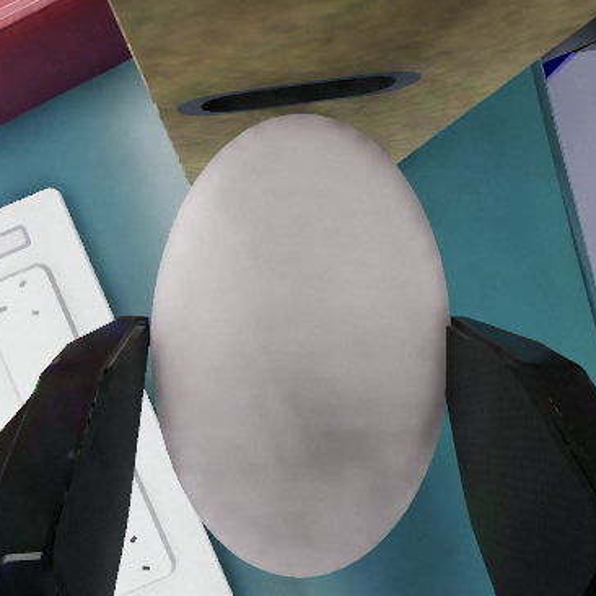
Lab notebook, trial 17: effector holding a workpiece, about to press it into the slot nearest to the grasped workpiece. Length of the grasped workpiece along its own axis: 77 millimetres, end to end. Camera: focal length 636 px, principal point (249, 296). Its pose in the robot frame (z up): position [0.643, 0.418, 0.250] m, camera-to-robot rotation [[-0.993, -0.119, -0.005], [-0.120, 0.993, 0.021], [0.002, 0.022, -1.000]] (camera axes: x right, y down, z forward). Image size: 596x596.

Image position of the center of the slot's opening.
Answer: (298, 94)
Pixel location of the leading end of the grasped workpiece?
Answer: (303, 113)
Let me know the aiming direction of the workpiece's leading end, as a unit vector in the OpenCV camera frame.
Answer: [0.02, -1.00, 0.06]
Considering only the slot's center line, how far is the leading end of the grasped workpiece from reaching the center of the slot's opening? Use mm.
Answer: 6.5 mm
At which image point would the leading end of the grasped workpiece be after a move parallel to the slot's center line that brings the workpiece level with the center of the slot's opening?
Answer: (298, 75)
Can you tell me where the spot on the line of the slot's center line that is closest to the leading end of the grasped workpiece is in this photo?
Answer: (302, 129)
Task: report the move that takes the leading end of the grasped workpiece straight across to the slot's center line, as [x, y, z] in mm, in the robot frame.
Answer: [-0.9, -0.2, -11.5]
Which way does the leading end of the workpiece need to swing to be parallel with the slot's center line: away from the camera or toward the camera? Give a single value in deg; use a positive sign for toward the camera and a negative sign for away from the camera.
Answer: 6
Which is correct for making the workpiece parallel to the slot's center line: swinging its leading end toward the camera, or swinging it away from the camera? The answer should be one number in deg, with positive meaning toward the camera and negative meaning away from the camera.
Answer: 6
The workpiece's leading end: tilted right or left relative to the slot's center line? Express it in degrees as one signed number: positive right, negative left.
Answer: 8
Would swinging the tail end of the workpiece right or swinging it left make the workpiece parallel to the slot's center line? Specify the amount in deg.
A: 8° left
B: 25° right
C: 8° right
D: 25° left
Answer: C
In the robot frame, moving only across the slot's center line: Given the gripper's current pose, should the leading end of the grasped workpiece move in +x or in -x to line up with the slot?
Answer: -x
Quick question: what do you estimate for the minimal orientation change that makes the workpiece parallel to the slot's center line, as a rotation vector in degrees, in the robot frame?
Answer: [-5, -1, 8]
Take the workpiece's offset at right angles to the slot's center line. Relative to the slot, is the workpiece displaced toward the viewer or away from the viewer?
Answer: Toward the viewer
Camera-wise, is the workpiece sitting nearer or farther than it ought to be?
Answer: nearer
